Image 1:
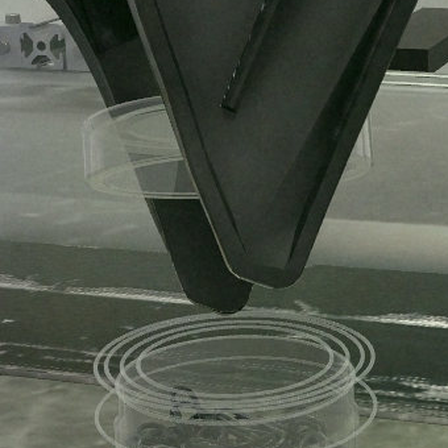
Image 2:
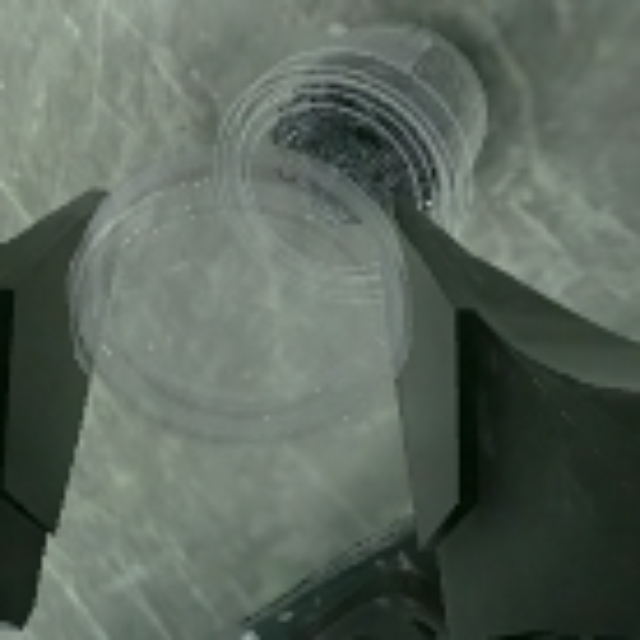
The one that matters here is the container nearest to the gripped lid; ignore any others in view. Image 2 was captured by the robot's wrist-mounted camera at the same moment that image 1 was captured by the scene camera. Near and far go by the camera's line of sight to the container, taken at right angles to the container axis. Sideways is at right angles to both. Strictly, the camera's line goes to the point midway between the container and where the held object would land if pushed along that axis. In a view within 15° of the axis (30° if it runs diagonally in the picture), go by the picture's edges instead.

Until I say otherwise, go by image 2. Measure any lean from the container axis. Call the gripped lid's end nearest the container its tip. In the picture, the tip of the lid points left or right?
left
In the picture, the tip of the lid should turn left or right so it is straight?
right
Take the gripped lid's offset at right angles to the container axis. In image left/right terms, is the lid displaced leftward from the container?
Yes
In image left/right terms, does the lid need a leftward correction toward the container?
No
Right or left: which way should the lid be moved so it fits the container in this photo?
right
